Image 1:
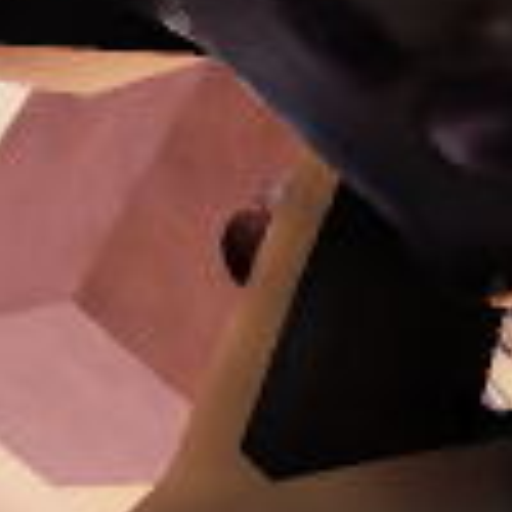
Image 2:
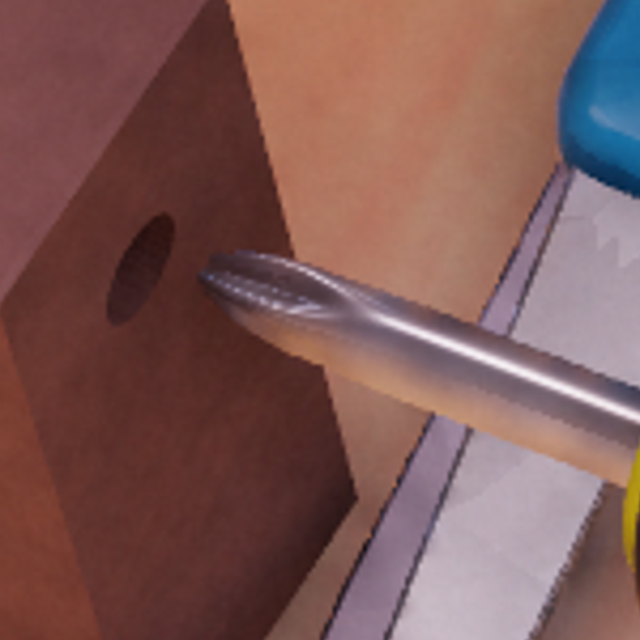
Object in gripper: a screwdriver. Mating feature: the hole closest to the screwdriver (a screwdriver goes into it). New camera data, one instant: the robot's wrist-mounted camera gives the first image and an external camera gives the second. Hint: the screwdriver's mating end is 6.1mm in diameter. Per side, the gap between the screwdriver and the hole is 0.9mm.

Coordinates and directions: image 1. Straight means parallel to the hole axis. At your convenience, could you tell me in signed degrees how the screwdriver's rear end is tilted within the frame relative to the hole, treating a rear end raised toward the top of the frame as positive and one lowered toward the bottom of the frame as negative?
-6°

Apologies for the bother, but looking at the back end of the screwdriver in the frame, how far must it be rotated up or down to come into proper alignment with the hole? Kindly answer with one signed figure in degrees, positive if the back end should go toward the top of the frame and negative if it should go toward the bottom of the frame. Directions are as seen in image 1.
+6°

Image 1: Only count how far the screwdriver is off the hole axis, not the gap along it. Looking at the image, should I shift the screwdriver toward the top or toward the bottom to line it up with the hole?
Shift it toward the bottom of the image.

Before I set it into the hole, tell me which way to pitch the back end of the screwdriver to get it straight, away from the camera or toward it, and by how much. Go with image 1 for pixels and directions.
Away from the camera by 8°

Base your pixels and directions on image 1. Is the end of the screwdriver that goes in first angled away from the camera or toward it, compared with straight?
away

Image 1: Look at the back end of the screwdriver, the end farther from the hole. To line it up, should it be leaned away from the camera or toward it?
Away
